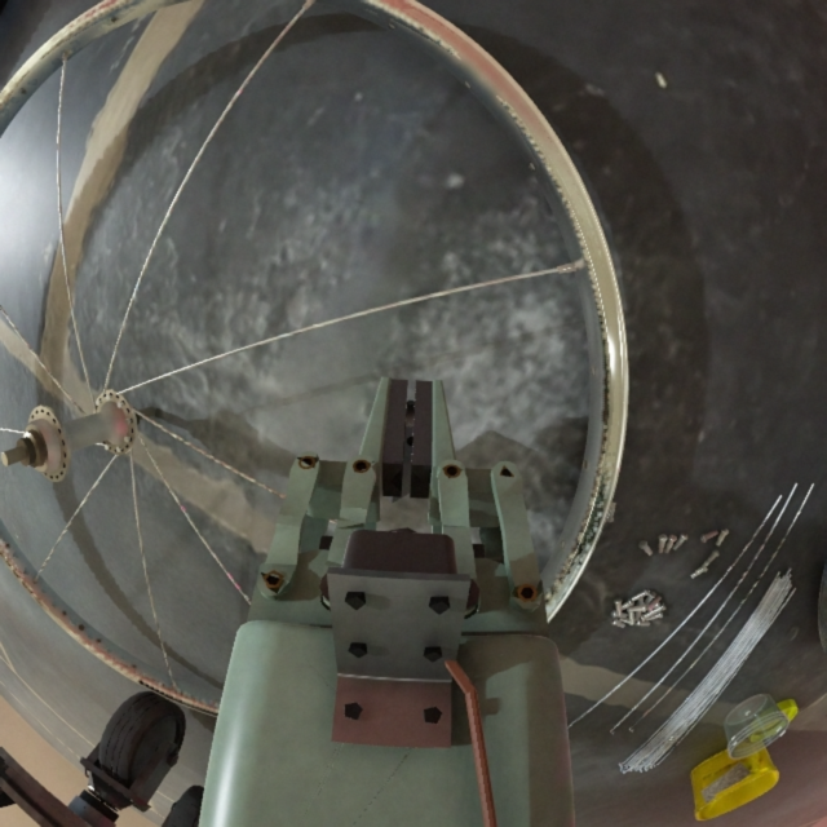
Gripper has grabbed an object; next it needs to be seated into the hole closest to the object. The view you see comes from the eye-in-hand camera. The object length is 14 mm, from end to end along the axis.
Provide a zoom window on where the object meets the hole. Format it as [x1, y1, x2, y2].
[350, 350, 480, 480]
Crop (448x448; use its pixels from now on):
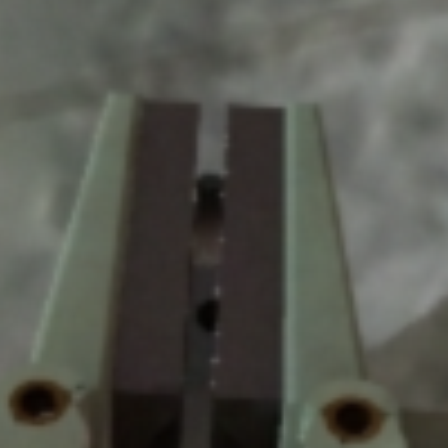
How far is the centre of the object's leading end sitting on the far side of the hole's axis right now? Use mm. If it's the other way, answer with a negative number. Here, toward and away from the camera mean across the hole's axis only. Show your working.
Leading end at [205, 255], hole at [219, 316]
Gap along the axis ≈ 7.9 mm
Pushed straight in, it lands at [201, 295]
Its miss has a component of 19.6 px away from the camera
Scale that way ≈ 4.82 px/mm
Offset = 19.6 / 4.82 = 4.1 mm
Answer: 4.1
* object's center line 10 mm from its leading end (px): [209, 200]
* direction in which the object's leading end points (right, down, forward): [-0.05, 0.76, 0.65]
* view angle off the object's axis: 48 deg
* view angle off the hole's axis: 45 deg
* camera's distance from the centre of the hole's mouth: 20.6 cm
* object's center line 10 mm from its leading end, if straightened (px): [210, 201]
